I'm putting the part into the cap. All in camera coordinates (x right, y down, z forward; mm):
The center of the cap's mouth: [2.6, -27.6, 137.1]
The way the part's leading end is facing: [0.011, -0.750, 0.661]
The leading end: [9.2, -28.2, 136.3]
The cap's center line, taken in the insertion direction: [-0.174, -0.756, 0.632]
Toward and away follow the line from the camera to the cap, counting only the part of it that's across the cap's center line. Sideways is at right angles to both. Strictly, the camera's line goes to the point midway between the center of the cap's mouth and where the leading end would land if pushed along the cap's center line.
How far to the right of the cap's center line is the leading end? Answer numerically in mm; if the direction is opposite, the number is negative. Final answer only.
6.4
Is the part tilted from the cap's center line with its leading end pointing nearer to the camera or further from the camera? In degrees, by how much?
further, 4°
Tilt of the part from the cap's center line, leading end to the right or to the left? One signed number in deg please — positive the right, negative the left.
10
